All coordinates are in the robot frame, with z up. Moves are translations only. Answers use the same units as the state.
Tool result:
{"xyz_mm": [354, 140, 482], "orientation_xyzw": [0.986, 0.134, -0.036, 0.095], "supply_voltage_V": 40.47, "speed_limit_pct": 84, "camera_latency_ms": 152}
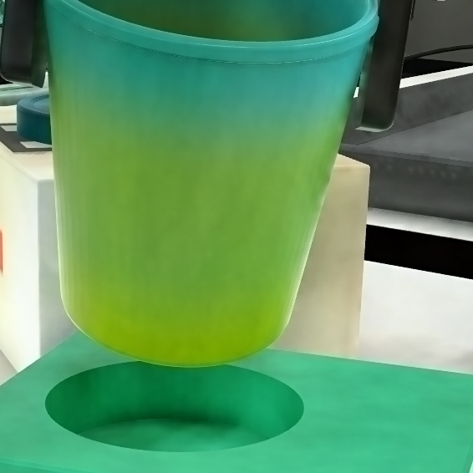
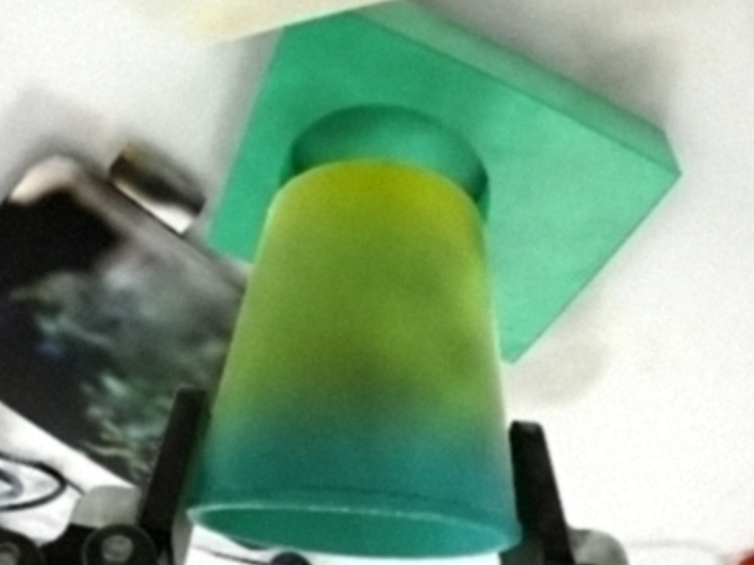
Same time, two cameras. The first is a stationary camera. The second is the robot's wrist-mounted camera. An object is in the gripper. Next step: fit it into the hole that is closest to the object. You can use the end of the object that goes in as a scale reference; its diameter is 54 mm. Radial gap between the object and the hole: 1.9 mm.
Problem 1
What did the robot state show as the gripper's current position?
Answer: [354, 140, 482]
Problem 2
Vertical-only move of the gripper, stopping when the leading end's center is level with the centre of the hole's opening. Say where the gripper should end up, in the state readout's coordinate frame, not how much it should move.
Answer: [354, 140, 462]
